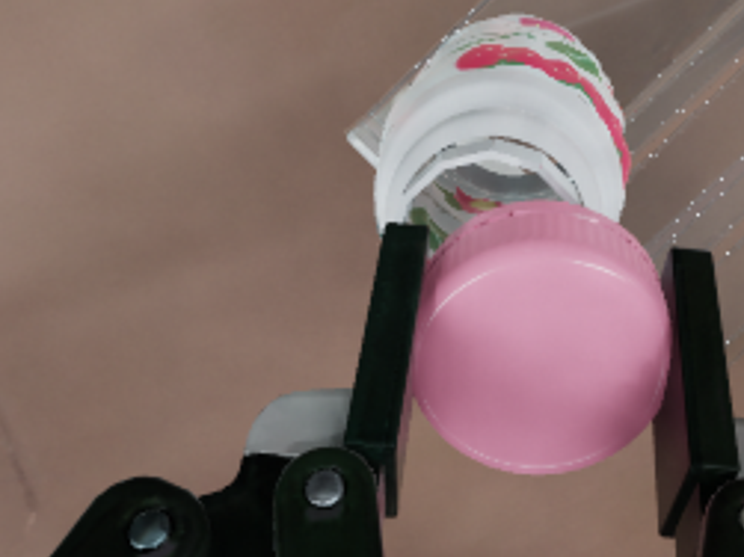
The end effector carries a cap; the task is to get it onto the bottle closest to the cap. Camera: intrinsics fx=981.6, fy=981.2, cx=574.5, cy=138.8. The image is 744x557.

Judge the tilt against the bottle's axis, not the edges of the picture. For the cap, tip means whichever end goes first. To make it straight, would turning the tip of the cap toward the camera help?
No
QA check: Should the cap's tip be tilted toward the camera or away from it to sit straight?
The tip should be tilted 10° away from the camera.
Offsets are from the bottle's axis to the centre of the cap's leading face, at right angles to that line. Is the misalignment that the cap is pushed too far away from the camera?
Yes
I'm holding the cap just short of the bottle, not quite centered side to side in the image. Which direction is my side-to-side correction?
Leftward.
